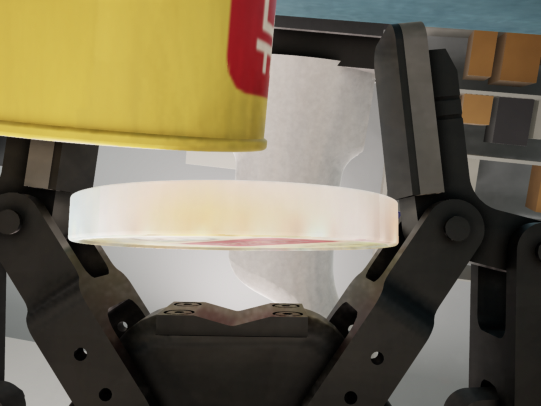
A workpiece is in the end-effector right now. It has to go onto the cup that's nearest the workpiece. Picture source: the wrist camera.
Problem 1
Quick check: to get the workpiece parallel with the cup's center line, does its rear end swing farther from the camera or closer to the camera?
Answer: Farther

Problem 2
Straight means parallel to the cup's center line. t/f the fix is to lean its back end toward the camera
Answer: false

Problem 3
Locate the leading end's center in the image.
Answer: [237, 205]

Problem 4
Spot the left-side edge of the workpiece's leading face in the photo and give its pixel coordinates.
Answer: [72, 200]

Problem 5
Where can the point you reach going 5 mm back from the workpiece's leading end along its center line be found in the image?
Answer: [236, 227]

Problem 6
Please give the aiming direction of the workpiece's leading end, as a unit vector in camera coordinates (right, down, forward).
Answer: [0.01, -0.99, 0.12]

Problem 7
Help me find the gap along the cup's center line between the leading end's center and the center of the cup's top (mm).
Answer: 13.2

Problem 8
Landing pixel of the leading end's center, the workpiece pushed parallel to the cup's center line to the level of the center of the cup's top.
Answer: [242, 147]
